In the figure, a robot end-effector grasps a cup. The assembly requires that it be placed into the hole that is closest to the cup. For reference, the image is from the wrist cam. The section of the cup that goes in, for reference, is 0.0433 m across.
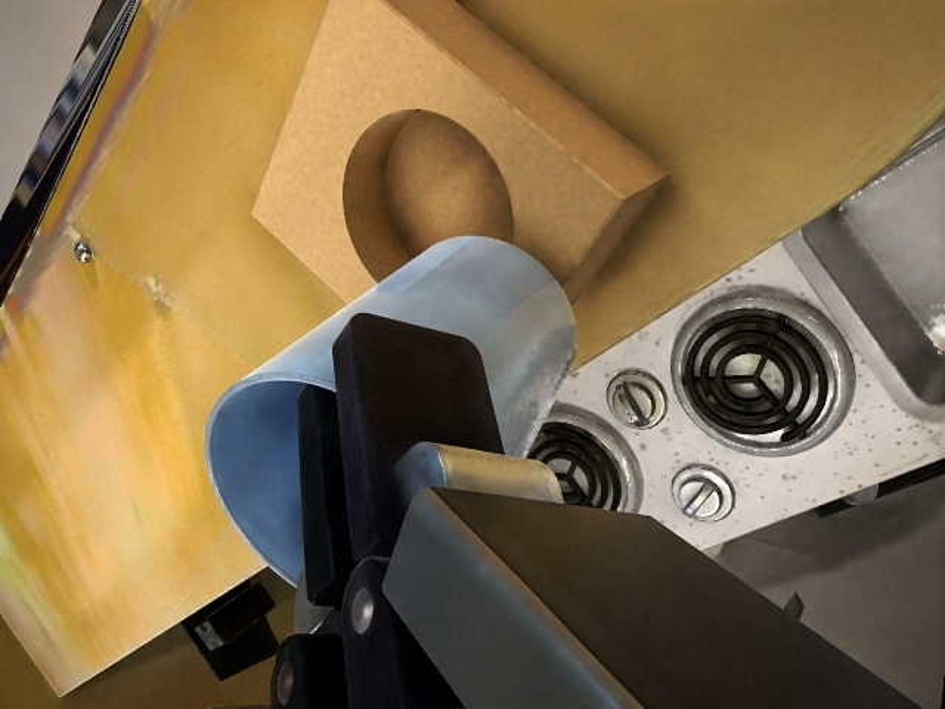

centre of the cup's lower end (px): (487, 322)
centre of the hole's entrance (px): (423, 216)
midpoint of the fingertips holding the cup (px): (378, 360)
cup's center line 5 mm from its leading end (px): (478, 333)
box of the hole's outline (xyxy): [342, 110, 513, 314]
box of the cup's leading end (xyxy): [404, 233, 578, 403]
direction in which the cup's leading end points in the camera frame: [0.40, -0.48, 0.78]
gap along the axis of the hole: 0.40 cm
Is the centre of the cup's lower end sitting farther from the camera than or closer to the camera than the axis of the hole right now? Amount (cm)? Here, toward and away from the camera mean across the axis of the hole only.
closer, 0.56 cm
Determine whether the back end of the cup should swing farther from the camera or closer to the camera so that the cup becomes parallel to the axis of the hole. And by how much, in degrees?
farther, 3 degrees
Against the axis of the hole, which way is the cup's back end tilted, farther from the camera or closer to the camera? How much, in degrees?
closer, 3 degrees
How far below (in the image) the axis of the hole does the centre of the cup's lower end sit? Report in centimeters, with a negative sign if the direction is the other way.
2.75
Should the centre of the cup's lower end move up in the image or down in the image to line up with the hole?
up
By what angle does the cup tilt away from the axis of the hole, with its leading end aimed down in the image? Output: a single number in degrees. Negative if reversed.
-9
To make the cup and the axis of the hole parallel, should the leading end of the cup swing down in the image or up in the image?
down
